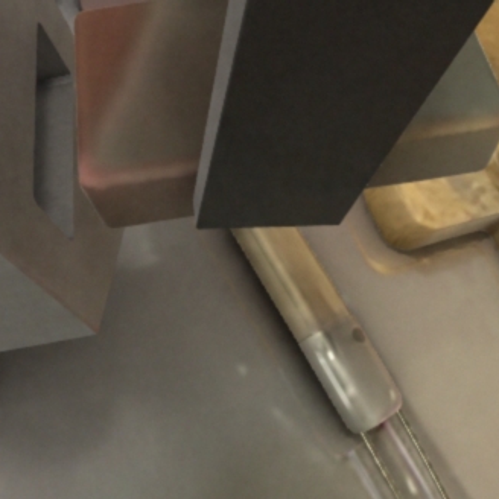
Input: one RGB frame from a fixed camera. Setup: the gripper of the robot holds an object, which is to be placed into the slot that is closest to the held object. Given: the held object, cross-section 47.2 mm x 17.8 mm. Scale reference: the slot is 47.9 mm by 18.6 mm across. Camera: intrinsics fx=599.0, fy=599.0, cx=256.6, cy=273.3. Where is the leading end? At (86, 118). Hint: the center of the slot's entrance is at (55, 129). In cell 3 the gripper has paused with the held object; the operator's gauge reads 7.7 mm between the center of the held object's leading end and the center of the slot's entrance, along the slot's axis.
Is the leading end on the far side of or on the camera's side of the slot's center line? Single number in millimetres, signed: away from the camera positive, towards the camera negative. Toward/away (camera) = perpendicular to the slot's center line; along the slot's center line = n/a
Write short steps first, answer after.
Leading end at (86, 118), slot at (55, 129)
Gap along the axis ≈ 7.7 mm
Pushed straight in, it lands at (52, 125)
Its miss has a component of 2.2 px towards the camera
Scale that way ≈ 1.57 px/mm
Offset = 2.2 / 1.57 = 1.4 mm
Final answer: -1.4

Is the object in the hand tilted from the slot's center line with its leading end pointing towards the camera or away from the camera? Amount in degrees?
towards, 3 degrees

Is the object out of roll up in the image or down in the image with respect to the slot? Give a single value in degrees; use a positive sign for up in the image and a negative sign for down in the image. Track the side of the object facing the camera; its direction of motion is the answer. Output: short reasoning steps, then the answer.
Across its leading end, its midline runs from (84, 40) to (88, 210)
Matched to the slot, that would run from (84, 40) to (88, 210)
So it's rolled about 0°
Final answer: 0

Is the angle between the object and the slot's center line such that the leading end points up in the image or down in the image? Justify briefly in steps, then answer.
Leading end at (86, 118)
50 mm back along its center line: (316, 82)
If it were straight, that would be at (315, 71)
The difference has a component of 11.3 px down in the image
At about 4.93 px/mm, that's 11.3 / 4.93 = 2.3 mm
Its back end leans asin(2.3 / 50) = 3° that way, so its leading end points up in the image
Final answer: up

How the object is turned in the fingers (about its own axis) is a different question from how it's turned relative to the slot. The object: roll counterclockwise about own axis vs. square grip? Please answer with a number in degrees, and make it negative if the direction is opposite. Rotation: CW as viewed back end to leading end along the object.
-2

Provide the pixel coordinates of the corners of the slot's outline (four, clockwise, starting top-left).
(37, 17), (72, 76), (73, 244), (32, 199)

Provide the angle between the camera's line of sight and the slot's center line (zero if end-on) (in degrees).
71 degrees

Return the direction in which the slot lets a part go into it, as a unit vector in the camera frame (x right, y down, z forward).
[-0.98, 0.18, 0.07]

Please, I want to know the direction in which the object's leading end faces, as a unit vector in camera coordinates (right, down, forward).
[-0.99, 0.15, 0.00]

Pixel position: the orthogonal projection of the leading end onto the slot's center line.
(89, 122)
